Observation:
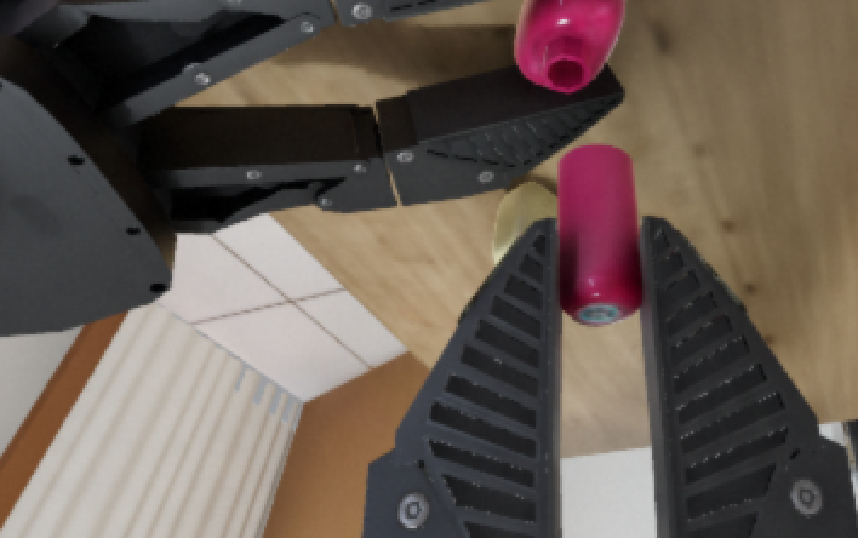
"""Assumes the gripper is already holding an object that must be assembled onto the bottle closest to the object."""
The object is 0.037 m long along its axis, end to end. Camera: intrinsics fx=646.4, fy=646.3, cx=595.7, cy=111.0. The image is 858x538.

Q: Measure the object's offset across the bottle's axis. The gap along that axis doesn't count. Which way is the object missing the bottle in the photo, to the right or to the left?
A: It's missing it to the right.
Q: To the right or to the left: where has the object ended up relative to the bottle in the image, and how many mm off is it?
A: To the right, 7.8 mm
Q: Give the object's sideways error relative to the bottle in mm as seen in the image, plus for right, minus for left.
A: +7.8 mm
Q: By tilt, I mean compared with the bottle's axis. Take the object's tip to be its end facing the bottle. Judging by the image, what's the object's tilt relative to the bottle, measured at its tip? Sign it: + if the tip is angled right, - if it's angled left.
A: -2°
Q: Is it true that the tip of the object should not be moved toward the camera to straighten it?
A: Yes
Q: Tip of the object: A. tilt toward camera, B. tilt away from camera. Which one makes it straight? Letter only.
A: B
